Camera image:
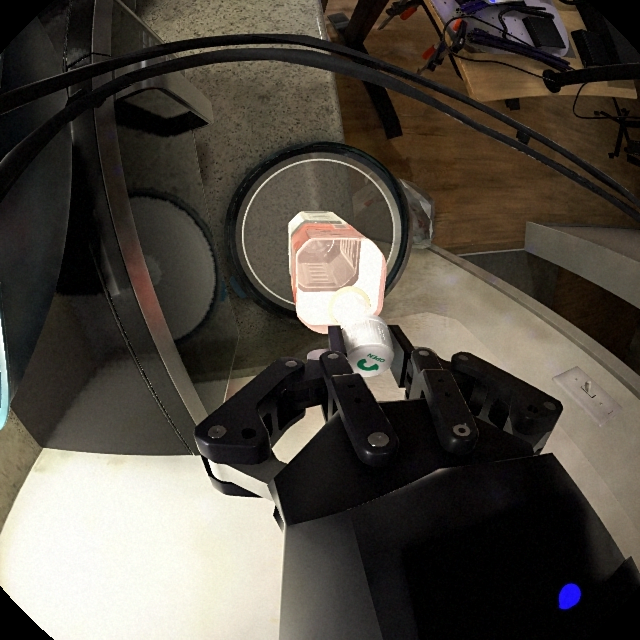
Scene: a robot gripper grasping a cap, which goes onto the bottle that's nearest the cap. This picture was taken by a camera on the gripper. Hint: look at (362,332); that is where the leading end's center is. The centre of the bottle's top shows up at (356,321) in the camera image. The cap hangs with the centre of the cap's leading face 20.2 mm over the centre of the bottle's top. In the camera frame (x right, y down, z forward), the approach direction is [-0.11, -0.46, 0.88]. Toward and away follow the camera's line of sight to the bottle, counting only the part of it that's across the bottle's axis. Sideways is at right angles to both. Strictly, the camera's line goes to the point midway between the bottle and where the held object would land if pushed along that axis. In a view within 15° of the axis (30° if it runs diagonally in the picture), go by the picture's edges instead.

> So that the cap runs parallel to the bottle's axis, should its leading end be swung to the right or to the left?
Left
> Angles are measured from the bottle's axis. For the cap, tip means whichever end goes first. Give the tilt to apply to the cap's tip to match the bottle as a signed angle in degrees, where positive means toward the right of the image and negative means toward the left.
-11°
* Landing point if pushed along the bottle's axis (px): (354,317)
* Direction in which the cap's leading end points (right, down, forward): [-0.03, -0.68, 0.73]
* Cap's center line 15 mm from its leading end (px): (365,351)
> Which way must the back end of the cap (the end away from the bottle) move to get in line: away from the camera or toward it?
Toward it
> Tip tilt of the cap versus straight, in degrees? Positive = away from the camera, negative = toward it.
-12°
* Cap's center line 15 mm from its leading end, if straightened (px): (368,345)
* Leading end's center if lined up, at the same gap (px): (363,336)
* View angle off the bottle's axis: 31 degrees
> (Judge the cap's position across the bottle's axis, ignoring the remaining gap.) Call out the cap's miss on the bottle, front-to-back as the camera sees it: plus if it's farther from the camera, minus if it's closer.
-3 mm
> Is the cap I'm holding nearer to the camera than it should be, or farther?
It's nearer than it should be.
